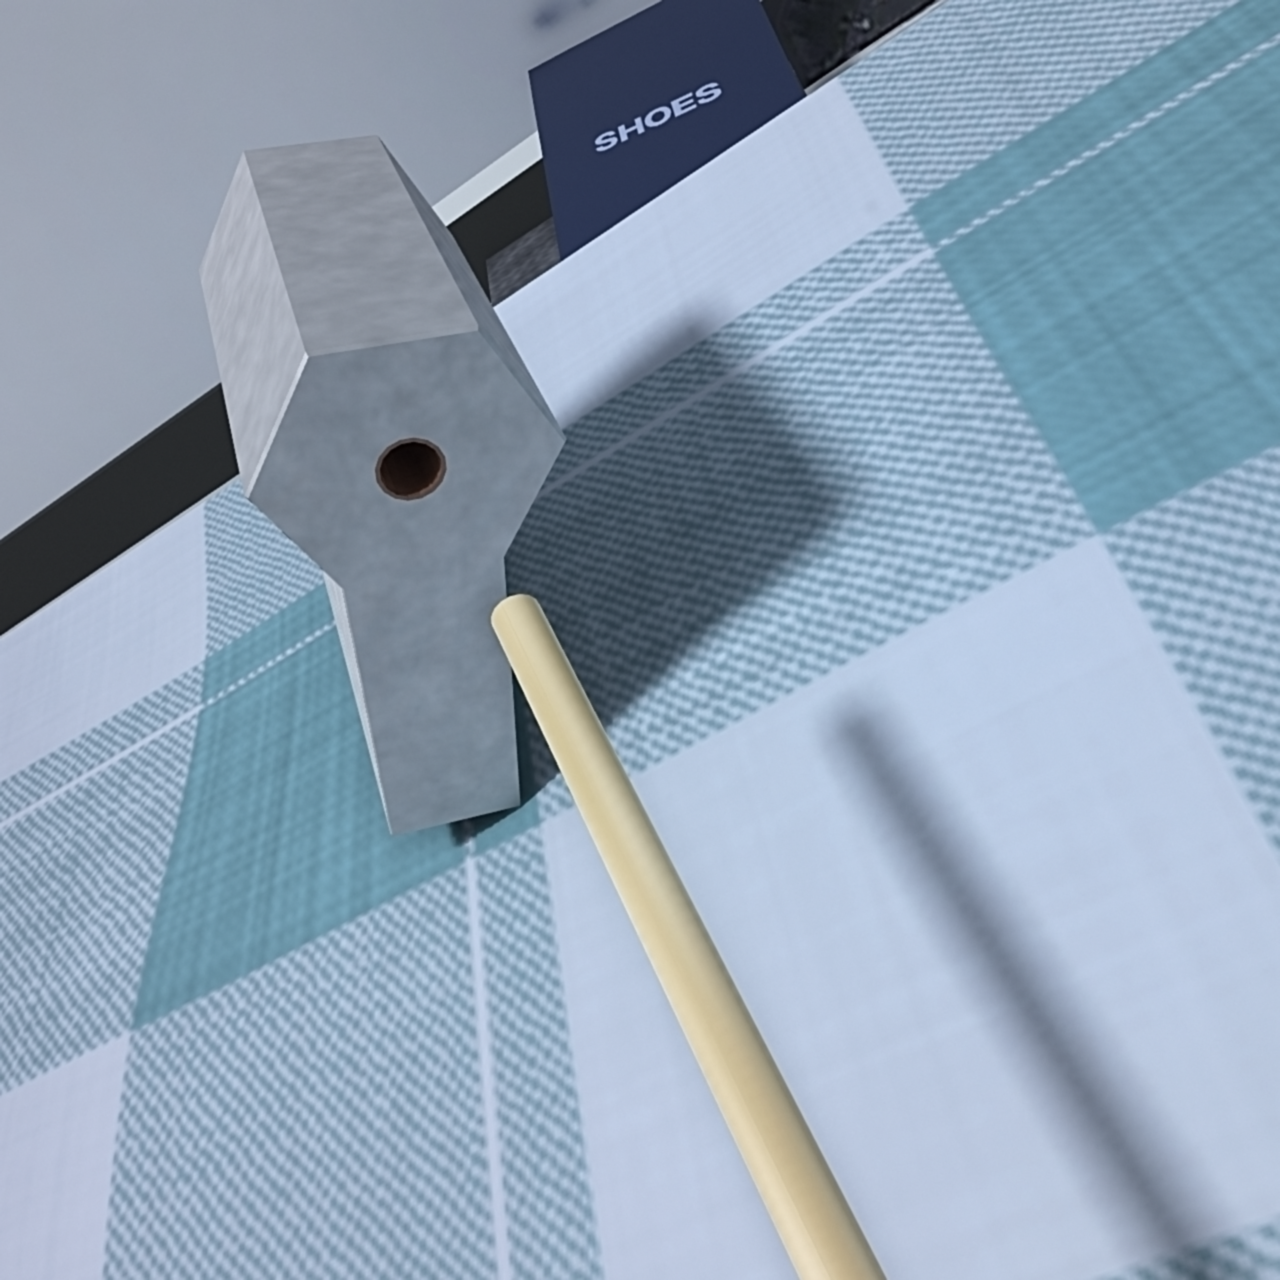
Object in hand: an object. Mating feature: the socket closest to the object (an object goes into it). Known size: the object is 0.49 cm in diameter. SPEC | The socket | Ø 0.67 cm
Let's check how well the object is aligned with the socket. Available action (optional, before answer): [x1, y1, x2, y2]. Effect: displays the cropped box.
[290, 330, 720, 760]
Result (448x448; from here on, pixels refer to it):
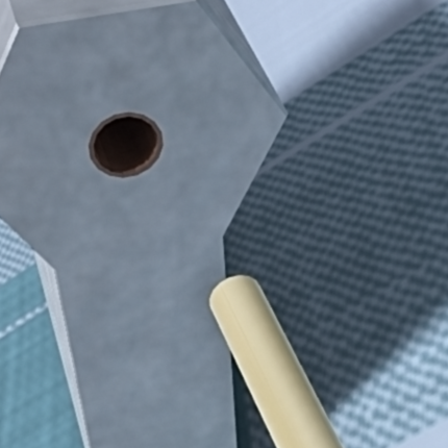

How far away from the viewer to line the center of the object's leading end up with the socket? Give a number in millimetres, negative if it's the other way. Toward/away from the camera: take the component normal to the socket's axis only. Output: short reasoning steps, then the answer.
Leading end at [233, 292], socket at [126, 145]
Gap along the axis ≈ 25.1 mm
Pushed straight in, it lands at [174, 154]
Its miss has a component of 25.9 px away from the viewer
Scale that way ≈ 8.09 px/mm
Offset = 25.9 / 8.09 = 3.2 mm
Answer: -3.2

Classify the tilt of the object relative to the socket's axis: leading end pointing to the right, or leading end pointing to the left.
Left

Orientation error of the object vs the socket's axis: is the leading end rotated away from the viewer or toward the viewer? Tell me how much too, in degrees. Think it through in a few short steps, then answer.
Leading end at [233, 292]
10 mm back along its center line: [268, 363]
If it were straight, that would be at [261, 359]
The difference has a component of 6.3 px away from the viewer
At about 8.38 px/mm, that's 6.3 / 8.38 = 0.8 mm
Its rear end leans asin(0.8 / 10) = 5° that way, so its leading end points toward the viewer
Answer: Toward, 5 degrees

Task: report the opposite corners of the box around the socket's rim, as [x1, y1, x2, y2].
[93, 116, 158, 173]

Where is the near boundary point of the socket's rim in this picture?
[115, 118]

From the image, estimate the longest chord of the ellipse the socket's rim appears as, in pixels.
65 px

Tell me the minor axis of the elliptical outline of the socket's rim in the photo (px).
55 px

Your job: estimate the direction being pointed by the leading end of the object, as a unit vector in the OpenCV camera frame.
[-0.37, -0.64, 0.68]

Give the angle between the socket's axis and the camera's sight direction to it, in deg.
32 degrees

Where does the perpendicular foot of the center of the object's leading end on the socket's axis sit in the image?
[179, 285]
